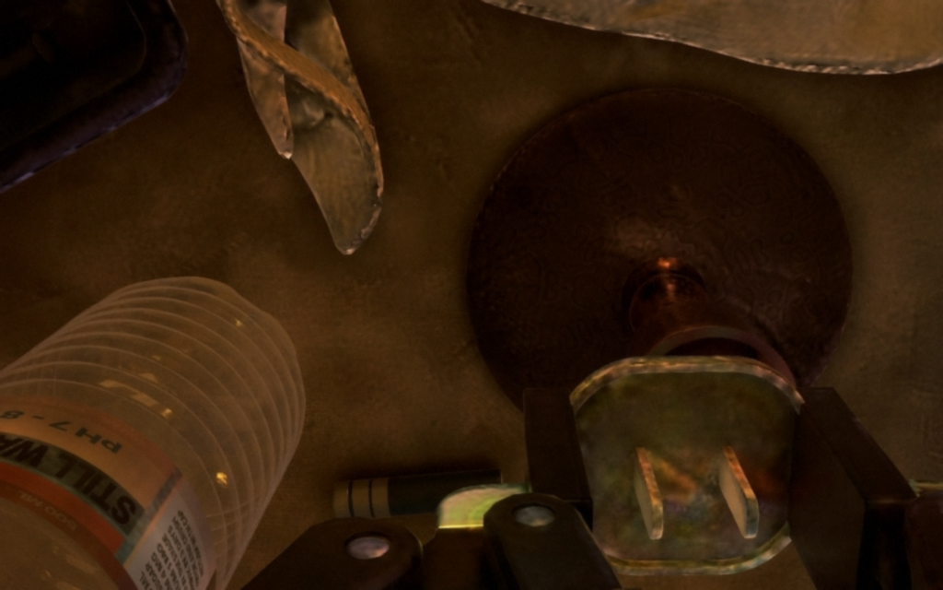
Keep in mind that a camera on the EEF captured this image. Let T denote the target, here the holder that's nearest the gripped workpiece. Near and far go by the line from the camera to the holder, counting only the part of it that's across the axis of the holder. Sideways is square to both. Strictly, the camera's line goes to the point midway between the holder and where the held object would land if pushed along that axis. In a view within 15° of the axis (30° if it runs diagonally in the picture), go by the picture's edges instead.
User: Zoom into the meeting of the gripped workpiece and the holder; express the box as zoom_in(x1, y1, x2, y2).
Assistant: zoom_in(390, 140, 840, 590)
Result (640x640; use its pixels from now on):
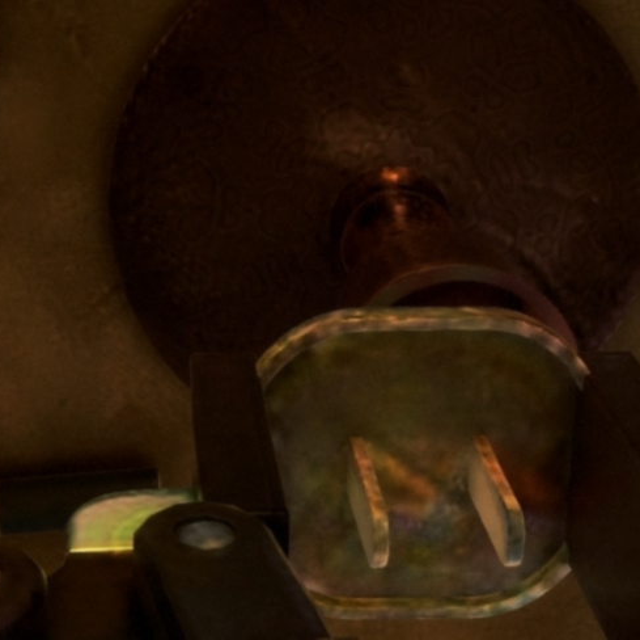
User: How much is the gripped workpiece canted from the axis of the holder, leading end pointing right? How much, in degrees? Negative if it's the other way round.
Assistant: -1
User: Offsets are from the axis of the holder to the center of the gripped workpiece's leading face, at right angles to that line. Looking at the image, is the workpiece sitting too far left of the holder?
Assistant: Yes
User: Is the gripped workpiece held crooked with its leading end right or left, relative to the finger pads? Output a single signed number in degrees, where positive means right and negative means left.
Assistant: 0
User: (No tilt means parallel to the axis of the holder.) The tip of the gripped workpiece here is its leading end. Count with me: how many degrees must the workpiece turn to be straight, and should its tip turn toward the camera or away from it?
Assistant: 3 degrees, away from the camera.
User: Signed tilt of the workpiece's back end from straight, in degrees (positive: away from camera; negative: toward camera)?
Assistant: +3°
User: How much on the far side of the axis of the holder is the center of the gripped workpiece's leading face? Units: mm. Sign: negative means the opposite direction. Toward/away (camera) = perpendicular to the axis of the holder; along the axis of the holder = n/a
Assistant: -5.3
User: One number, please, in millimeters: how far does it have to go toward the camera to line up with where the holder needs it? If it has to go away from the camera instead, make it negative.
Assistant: -5.3 mm
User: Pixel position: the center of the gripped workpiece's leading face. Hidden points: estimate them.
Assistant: (413, 458)
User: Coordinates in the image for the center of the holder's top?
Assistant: (458, 382)
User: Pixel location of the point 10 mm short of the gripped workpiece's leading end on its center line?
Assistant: (430, 502)
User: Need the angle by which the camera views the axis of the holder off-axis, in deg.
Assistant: 22
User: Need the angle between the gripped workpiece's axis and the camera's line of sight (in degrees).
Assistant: 27
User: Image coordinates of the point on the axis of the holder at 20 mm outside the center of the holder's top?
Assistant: (487, 446)
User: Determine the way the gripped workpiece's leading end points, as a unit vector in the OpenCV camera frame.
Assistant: [0.00, -0.30, 0.96]
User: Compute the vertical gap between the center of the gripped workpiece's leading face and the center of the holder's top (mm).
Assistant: 28.0
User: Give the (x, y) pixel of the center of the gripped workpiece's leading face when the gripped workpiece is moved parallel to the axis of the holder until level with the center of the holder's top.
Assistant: (382, 367)
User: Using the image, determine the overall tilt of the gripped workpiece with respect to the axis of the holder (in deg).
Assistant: 4
